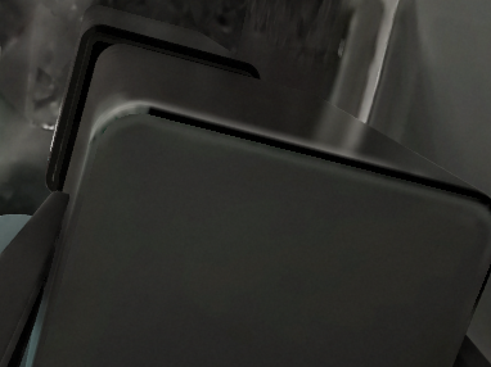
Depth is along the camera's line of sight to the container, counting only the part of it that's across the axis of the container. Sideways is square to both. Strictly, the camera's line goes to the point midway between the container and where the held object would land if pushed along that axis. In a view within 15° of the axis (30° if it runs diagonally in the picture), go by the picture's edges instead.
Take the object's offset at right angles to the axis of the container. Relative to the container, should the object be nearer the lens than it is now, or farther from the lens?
Nearer

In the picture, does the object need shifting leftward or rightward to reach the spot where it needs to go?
It needs shifting leftward.

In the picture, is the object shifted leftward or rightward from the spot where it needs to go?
It's shifted rightward.
